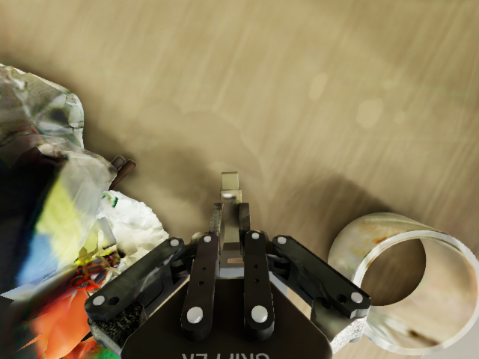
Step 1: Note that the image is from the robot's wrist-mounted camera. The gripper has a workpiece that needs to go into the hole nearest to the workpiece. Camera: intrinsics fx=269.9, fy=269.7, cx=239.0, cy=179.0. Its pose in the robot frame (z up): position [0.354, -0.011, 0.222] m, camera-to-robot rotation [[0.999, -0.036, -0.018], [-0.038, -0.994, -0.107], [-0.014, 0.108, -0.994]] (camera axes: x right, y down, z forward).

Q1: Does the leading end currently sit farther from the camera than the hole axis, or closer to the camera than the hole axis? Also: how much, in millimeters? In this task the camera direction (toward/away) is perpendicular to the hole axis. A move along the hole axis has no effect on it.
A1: farther, 6 mm
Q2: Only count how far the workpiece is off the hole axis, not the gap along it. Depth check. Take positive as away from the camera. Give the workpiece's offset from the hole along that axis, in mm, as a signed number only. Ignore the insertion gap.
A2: +6
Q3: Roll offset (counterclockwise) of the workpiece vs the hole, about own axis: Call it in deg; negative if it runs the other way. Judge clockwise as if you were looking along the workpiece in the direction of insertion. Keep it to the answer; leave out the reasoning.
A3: 3.0
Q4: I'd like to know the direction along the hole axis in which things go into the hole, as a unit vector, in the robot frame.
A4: [0.00, -1.00, 0.00]
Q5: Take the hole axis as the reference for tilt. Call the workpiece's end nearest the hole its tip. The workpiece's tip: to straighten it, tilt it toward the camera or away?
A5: Toward, by 13.3°.
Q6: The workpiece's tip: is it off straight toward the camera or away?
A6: Away, by 13.3°.
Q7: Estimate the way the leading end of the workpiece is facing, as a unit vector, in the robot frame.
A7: [-0.01, -0.97, -0.23]
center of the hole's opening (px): (239, 260)
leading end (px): (233, 240)
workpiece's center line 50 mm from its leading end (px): (230, 180)
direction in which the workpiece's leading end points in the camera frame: [0.03, 0.94, 0.33]
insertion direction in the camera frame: [0.04, 0.99, 0.11]
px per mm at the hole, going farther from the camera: 0.5
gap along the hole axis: 14 mm
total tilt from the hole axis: 13.3°
